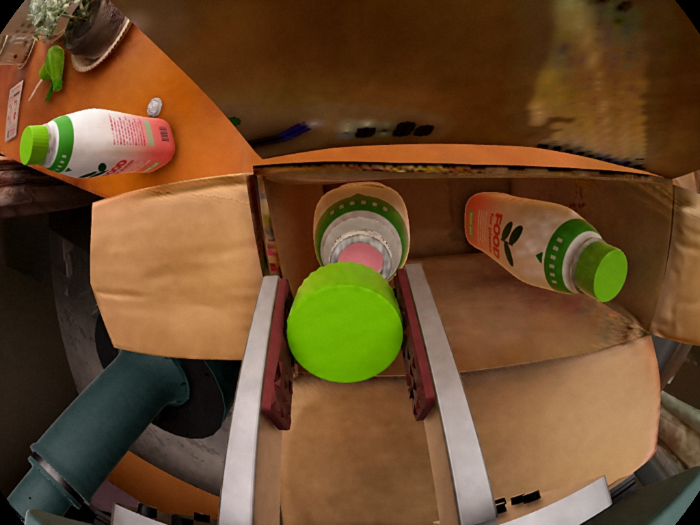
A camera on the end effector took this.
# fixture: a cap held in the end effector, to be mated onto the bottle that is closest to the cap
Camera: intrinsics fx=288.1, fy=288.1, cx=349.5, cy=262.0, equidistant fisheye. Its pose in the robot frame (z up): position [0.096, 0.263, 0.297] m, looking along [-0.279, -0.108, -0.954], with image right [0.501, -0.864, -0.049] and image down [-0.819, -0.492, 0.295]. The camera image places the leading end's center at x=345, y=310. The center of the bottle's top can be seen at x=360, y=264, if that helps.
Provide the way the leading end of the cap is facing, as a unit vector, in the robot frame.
[-0.03, 0.05, -1.00]

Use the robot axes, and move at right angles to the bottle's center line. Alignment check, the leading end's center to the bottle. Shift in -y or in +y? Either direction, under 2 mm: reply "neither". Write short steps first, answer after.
Move right ≈ 3.6 mm, along [0.43, -0.90, 0.00]
Move away from the camera ≈ -4.5 mm, along [-0.90, -0.43, 0.00]
y: 3.6 × -0.9 + -4.5 × -0.43 = -1.3 mm
Answer: neither

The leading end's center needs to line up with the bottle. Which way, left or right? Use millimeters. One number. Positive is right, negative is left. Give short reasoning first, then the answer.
Leading end at x=345, y=310, bottle at x=360, y=264
Gap along the axis ≈ 33.0 mm
Pushed straight on, it lands at x=350, y=274
Its miss has a component of 8.8 px left
Scale that way ≈ 2.46 px/mm
Offset = 8.8 / 2.46 = 3.6 mm
Answer: 3.6

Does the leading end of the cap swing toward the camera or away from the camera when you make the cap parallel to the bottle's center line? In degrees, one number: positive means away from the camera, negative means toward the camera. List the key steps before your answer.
Leading end at x=345, y=310
10 mm back along its center line: x=345, y=327
If it were straight, that would be at x=343, y=327
The difference has a component of 0.3 px toward the camera
At about 3.15 px/mm, that's 0.3 / 3.15 = 0.1 mm
Its tail end leans asin(0.1 / 10) = 1° that way, so its leading end points away from the camera
Answer: -1

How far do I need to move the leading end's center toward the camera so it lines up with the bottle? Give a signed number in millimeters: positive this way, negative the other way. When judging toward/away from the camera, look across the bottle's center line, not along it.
4.5

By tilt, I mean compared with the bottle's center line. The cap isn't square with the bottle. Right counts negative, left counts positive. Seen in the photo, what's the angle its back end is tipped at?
-3°

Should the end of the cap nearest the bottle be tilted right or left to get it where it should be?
right

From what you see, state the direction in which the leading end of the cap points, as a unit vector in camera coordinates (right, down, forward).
[-0.01, -0.29, 0.96]

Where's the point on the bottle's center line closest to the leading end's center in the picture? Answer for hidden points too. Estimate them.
x=358, y=298

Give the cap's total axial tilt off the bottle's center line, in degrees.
3 deg
